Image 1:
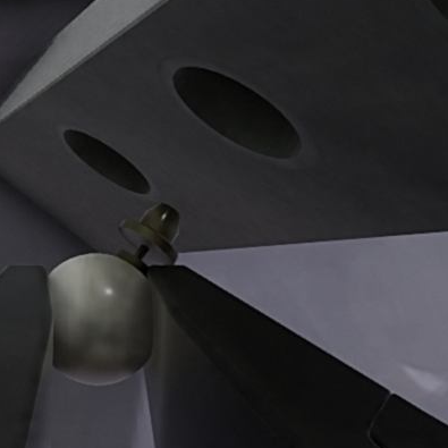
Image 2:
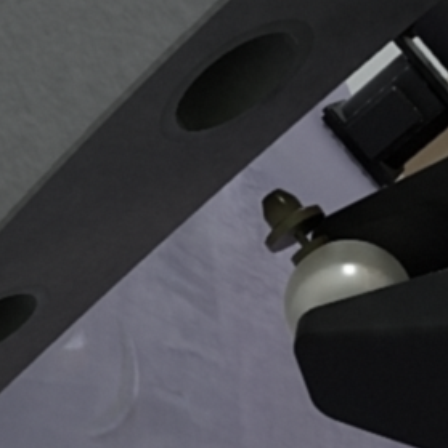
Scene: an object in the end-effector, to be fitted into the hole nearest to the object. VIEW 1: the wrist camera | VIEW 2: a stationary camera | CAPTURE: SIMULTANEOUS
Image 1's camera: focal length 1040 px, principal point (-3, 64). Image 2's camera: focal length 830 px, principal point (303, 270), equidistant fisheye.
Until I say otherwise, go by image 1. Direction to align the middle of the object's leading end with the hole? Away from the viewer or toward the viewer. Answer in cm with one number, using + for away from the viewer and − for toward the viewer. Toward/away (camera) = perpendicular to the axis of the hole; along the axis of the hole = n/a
-0.47

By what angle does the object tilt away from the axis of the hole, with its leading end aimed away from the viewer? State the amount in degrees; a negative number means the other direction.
0

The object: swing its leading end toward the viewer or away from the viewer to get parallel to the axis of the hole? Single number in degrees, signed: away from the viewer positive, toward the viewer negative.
0
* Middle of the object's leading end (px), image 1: (171, 208)
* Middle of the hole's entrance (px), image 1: (235, 113)
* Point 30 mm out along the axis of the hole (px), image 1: (73, 356)
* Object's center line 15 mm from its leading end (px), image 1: (91, 326)
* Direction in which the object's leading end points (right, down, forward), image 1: [0.59, -0.76, 0.28]
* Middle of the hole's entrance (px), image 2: (238, 83)
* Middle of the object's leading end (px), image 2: (270, 194)
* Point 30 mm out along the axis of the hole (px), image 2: (412, 320)
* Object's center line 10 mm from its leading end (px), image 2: (326, 273)
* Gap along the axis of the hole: 1.10 cm
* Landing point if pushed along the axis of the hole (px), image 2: (212, 113)
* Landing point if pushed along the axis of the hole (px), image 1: (226, 126)
